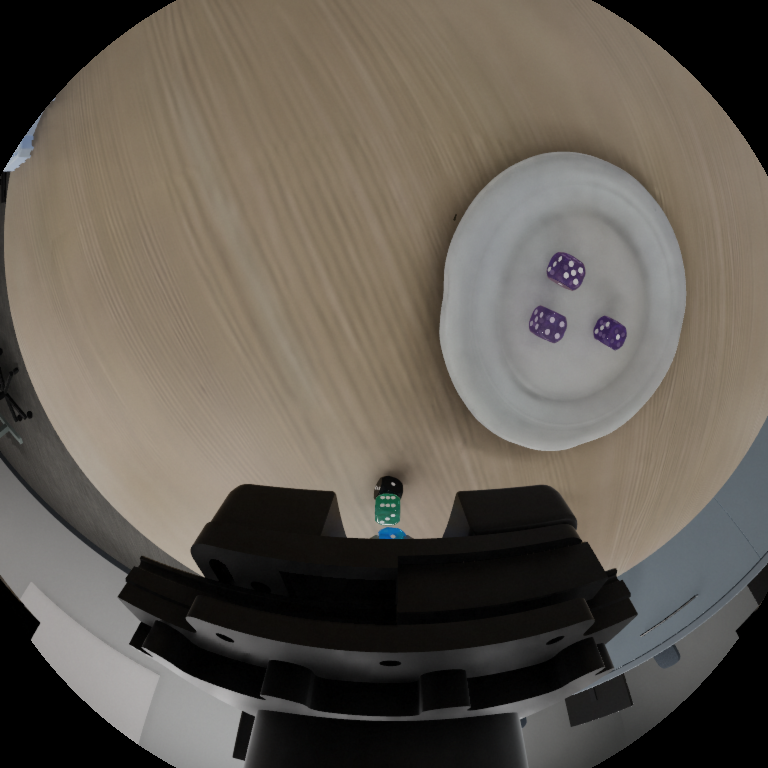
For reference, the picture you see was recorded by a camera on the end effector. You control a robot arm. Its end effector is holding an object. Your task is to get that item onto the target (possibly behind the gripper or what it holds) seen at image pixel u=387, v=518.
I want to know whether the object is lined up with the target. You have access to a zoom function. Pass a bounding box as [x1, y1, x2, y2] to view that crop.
[340, 470, 440, 570]
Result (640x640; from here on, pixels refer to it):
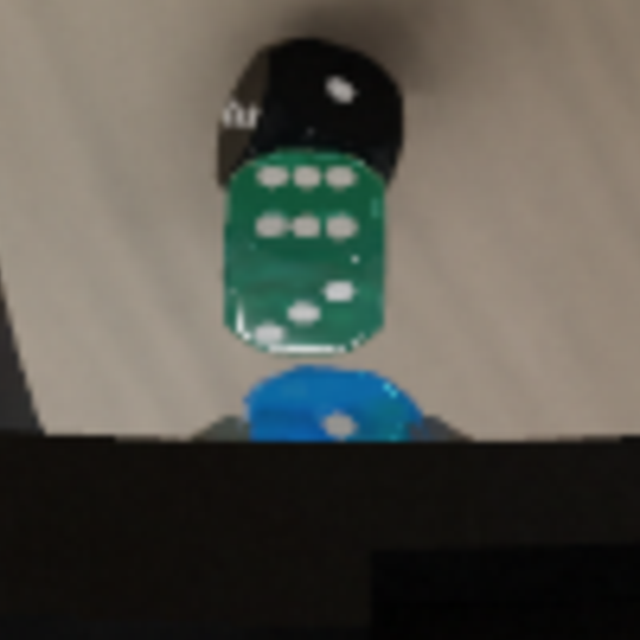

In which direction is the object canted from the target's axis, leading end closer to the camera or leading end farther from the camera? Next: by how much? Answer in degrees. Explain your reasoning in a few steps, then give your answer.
If it were straight, the object would be seen about 54° from end-on
It's seen about 50° from end-on
Its tail end leans 54 - 50 = 4° closer to the camera, so its leading end points farther from the camera
So: 4° farther

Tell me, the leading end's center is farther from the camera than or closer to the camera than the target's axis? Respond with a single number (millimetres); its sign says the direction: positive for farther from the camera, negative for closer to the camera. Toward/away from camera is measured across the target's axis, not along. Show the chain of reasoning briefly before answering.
Leading end at [325, 413], target at [304, 313]
Gap along the axis ≈ 9.1 mm
Pushed straight on, it lands at [326, 331]
Its miss has a component of 18.3 px farther from the camera
Scale that way ≈ 7.05 px/mm
Offset = 18.3 / 7.05 = 2.6 mm
So: 2.6

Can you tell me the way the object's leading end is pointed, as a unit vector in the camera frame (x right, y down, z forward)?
[0.02, -0.37, 0.93]

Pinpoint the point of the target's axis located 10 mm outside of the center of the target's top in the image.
[303, 404]

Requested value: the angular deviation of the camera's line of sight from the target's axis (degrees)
51

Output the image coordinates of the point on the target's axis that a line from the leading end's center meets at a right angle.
[303, 395]
